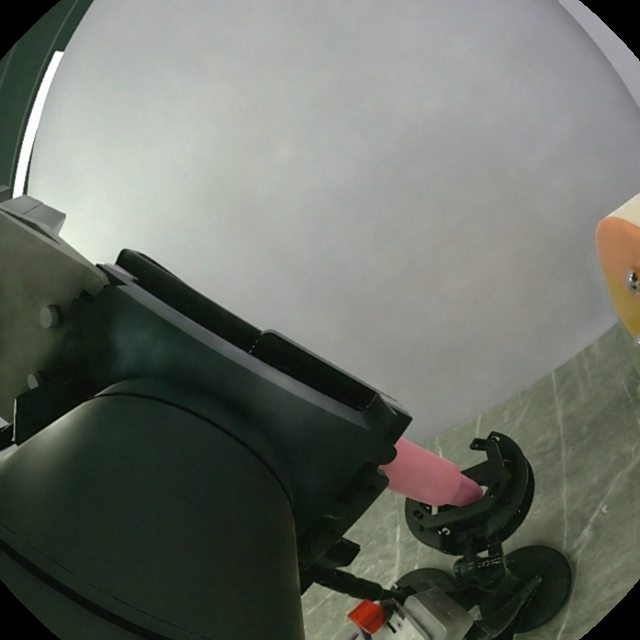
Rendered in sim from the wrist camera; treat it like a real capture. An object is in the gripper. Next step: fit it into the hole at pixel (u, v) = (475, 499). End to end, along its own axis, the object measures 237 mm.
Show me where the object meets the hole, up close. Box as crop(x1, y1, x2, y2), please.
crop(390, 430, 540, 580)
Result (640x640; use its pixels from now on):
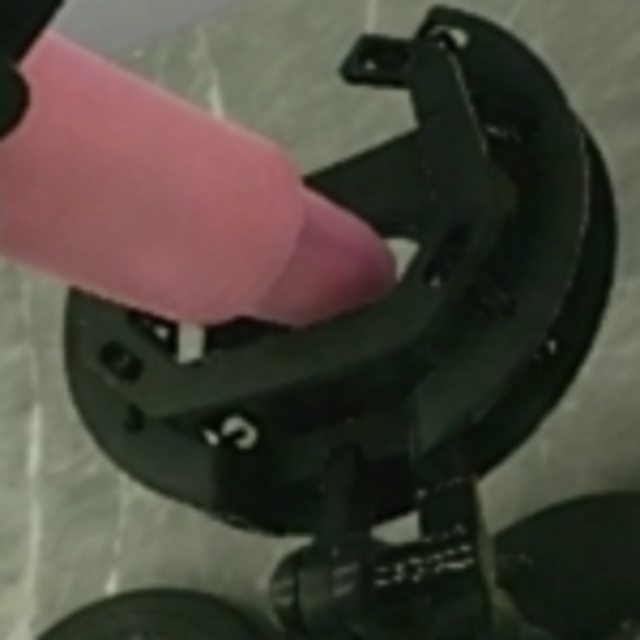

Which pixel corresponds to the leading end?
(363, 284)

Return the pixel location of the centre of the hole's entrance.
(366, 295)

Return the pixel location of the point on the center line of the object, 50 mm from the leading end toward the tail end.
(166, 208)

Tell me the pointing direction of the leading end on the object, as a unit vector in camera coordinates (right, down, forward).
[0.85, 0.52, 0.06]

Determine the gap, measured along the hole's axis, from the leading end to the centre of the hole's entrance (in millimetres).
27.9 mm

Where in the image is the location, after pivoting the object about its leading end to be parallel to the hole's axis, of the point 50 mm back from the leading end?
(237, 164)

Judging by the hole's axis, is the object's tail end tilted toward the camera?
No

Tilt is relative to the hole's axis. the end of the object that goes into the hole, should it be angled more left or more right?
left

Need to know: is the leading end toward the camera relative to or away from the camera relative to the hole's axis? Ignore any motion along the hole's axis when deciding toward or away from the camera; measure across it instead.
Toward

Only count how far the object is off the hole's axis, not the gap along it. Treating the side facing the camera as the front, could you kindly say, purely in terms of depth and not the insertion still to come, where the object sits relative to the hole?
In front of it
